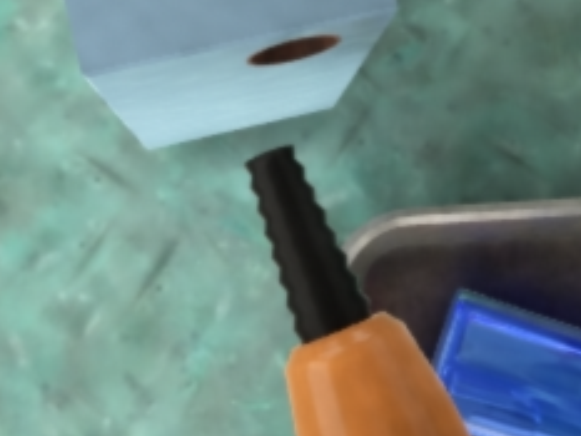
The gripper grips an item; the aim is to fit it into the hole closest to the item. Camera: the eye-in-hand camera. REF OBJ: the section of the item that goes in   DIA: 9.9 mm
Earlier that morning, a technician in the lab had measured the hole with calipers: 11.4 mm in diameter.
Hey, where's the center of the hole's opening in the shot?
[293, 51]
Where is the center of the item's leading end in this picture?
[267, 152]
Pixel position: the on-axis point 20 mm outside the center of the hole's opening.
[331, 201]
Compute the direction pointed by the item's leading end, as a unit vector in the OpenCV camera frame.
[-0.37, -0.92, 0.15]
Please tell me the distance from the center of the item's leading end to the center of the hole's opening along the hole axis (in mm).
12.2
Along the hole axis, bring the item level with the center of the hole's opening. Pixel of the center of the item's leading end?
[244, 59]
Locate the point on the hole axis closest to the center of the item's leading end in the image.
[316, 142]
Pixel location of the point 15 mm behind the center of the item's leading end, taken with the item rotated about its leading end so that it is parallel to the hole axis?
[296, 269]
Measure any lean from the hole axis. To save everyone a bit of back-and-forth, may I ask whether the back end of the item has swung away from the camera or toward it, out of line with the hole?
Toward
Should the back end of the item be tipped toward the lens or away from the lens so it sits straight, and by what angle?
Away from the lens, 4.7°
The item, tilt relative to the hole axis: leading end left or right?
Left
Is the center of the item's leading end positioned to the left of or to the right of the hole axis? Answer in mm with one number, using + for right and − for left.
-6.3
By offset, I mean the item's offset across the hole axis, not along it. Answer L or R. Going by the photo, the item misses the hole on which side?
L
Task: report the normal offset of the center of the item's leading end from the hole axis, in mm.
6.7
